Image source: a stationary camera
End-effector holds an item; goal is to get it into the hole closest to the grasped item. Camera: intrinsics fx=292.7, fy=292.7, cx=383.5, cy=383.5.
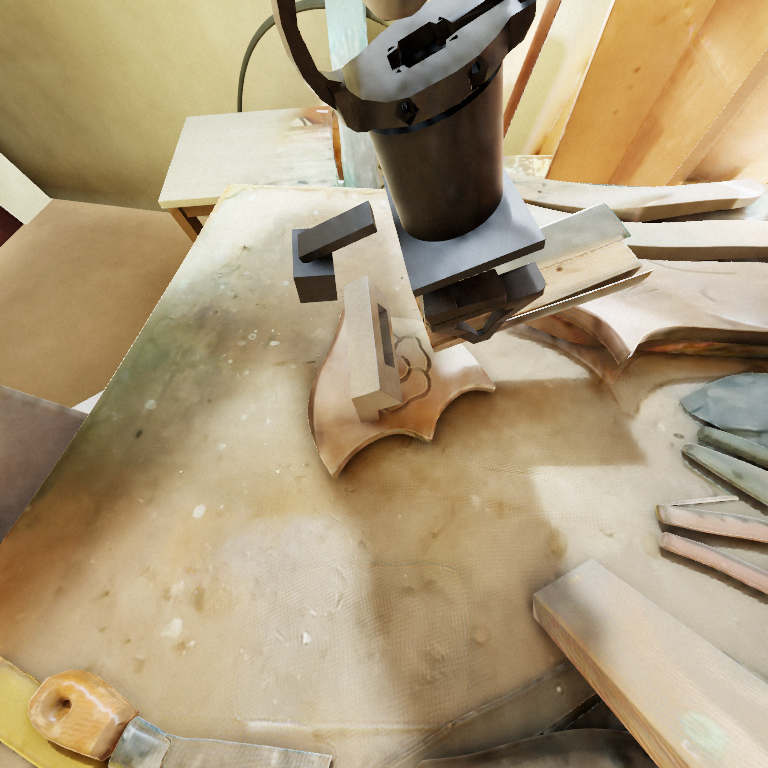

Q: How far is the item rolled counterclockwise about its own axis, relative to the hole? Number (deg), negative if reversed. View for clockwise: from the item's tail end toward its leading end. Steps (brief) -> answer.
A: Across its leading end, its midline runs from (412, 291) to (433, 351)
Matched to the hole, that would run from (413, 292) to (432, 350)
So it's rolled about 1° counterclockwise
Answer: 1
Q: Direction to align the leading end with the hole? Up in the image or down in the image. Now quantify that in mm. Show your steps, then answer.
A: Leading end at (422, 319), hole at (385, 334)
Gap along the axis ≈ 36.3 mm
Pushed straight in, it lands at (385, 334)
Its miss has a component of 0.2 px up in the image
Scale that way ≈ 1.1 px/mm
Offset = 0.2 / 1.1 = 0.2 mm
Answer: Down, 0.2 mm
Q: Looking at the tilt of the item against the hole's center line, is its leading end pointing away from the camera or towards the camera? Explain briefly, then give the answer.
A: If it were straight, the item would be seen about 77° from end-on
It's seen about 89° from end-on
Its tail end leans 89 - 77 = 12° away from the camera, so its leading end points towards the camera
Answer: Towards
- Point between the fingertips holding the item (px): (466, 306)
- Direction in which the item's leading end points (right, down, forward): [-0.92, 0.32, 0.21]
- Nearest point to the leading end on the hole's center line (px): (422, 320)
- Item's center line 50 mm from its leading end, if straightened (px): (480, 296)
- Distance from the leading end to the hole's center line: 0.3 mm
